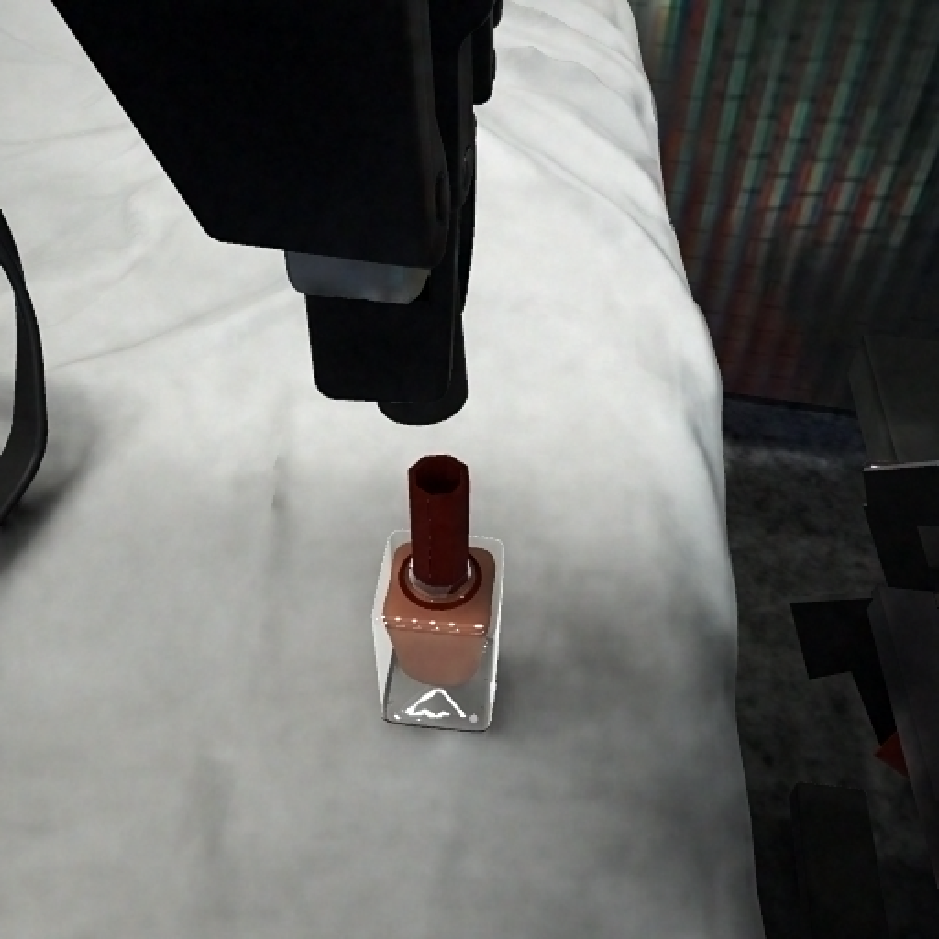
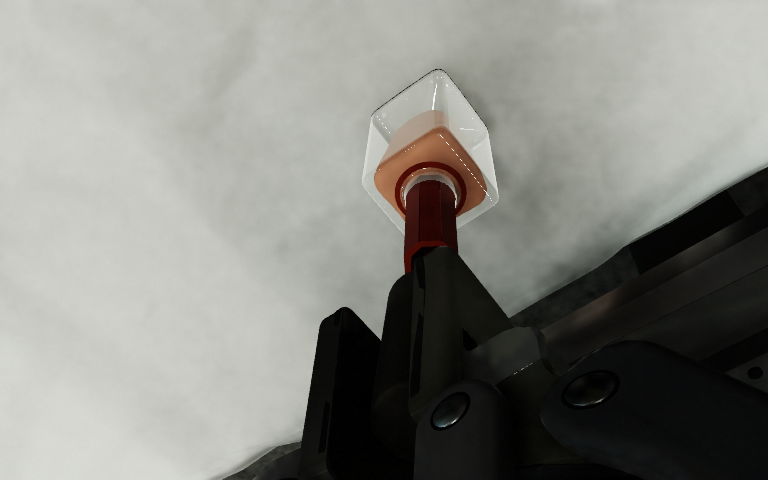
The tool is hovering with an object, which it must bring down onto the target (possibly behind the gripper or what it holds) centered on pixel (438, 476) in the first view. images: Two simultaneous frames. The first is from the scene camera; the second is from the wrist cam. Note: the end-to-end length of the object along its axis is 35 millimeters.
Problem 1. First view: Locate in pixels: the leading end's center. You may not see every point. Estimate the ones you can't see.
[422, 395]
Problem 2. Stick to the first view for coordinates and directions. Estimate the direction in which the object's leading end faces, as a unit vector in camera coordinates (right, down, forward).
[0.06, 0.70, 0.72]
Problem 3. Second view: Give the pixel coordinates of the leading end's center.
[430, 303]
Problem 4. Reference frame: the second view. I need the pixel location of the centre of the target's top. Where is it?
[431, 263]
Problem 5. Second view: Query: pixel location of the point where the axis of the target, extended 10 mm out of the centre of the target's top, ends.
[431, 290]
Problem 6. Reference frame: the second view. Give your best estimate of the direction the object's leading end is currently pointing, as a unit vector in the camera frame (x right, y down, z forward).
[0.09, -0.47, 0.88]
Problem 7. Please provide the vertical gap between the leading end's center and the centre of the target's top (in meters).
0.019
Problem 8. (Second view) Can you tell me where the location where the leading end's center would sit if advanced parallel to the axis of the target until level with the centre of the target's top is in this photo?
[429, 250]
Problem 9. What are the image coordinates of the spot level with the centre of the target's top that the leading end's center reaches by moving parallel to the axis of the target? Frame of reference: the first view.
[424, 468]
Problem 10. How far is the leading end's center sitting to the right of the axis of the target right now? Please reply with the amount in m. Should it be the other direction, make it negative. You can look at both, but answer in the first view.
-0.003
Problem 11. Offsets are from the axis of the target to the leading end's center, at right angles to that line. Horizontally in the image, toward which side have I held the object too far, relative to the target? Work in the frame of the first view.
The left.
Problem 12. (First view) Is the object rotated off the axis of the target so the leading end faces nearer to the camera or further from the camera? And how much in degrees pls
1° nearer
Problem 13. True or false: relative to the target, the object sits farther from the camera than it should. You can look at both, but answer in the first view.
True
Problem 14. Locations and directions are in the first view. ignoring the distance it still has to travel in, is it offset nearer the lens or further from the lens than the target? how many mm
further from the lens, 2 mm
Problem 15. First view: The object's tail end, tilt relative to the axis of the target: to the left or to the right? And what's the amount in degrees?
5° left
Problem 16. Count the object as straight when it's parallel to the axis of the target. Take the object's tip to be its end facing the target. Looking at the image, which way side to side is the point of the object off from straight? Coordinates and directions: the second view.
Right
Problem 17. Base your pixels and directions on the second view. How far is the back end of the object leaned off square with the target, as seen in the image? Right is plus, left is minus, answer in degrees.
-2°
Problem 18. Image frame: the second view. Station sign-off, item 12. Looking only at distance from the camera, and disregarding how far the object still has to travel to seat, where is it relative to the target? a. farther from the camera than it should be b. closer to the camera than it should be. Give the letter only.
b
